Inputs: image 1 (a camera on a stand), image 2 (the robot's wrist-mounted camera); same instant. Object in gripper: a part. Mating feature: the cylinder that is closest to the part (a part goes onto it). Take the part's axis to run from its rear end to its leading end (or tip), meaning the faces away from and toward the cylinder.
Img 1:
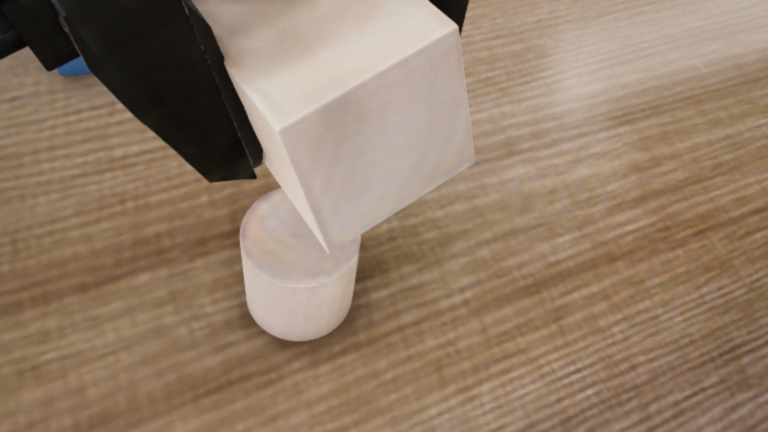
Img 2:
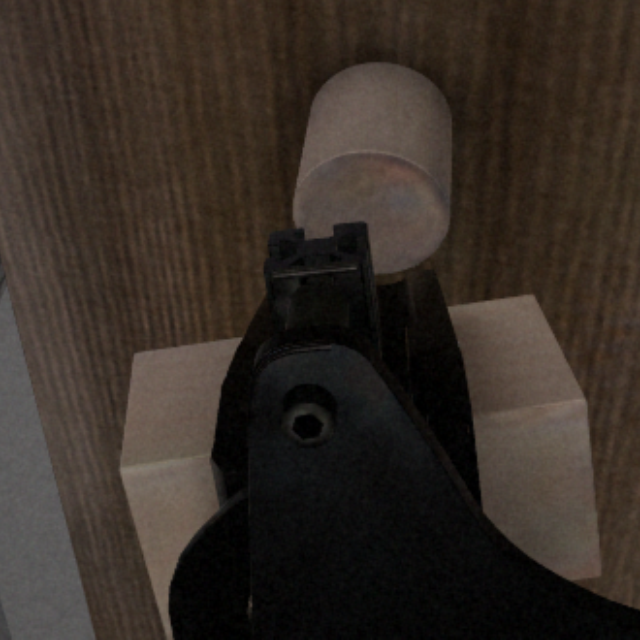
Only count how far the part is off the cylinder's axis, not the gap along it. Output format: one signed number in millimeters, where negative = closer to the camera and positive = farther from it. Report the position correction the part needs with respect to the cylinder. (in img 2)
-3.2

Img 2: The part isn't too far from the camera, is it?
Yes, it is.

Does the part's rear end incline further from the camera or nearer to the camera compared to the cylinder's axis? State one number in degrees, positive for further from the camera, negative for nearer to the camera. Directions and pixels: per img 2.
-14.3

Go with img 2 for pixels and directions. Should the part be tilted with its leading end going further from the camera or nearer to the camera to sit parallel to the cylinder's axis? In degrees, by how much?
Nearer, 14.3°
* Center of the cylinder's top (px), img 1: [301, 232]
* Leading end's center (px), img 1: [320, 108]
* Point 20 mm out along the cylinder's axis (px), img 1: [302, 182]
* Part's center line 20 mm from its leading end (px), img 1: [291, 24]
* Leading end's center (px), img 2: [349, 403]
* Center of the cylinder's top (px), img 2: [370, 216]
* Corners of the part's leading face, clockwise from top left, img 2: [133, 351], [539, 291], [550, 452], [169, 509]
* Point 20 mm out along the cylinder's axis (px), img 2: [362, 290]
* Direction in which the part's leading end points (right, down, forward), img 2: [-0.07, -0.39, 0.92]
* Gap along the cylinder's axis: 42.8 mm
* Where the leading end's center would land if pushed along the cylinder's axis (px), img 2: [367, 230]
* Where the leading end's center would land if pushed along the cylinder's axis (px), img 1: [314, 230]

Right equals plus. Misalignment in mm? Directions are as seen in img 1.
3.1 mm

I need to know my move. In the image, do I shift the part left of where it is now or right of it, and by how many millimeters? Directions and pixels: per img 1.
Left of it, 3.1 mm

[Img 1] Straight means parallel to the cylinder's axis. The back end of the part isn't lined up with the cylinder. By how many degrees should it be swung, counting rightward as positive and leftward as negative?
+15.9°

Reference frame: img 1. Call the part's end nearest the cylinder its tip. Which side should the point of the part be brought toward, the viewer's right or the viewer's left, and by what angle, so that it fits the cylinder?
The viewer's left, 15.9°

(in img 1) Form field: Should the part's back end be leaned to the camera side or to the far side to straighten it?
The back end should be leaned 3.0° to the camera side.
